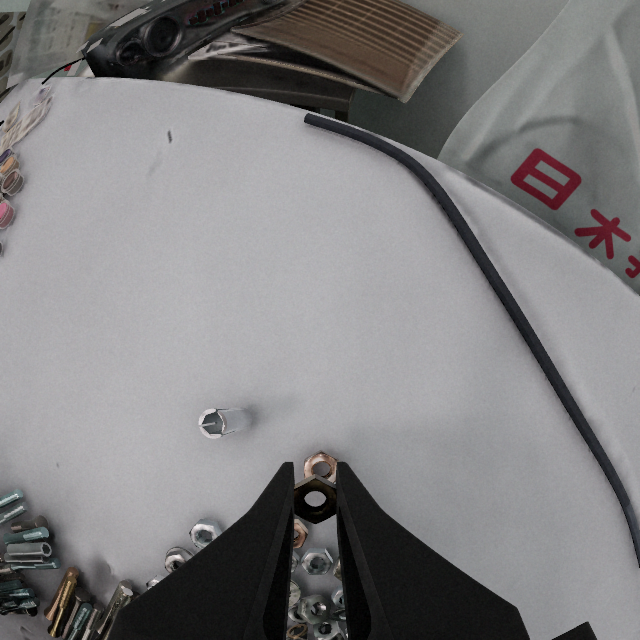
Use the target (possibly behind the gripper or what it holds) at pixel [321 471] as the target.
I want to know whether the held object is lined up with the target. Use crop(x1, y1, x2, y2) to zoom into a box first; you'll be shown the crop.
crop(260, 410, 380, 530)
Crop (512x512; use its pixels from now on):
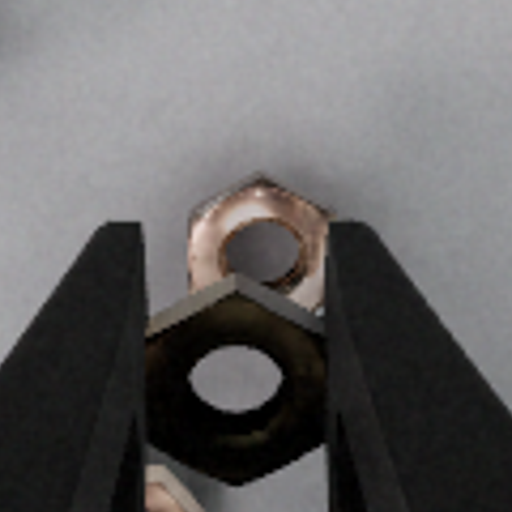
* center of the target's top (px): (263, 260)
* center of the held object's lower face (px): (235, 366)
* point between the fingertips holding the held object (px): (235, 277)
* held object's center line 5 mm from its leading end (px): (236, 385)
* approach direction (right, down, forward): [-0.02, 0.25, 0.97]
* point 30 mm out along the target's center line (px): (271, 331)
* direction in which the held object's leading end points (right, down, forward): [-0.02, 0.22, 0.97]
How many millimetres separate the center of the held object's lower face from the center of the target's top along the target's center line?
Can't tell exactly when looking along the axis: about 21 to 38 mm. A look from the side would help.
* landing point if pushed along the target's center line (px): (234, 276)
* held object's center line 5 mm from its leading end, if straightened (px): (236, 384)
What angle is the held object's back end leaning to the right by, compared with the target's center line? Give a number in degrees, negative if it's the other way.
+0.1
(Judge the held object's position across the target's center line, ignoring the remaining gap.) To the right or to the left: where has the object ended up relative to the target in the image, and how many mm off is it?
To the left, 3.1 mm
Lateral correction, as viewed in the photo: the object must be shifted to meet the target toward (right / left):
Right
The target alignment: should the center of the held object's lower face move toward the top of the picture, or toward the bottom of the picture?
up
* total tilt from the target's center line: 1.5°
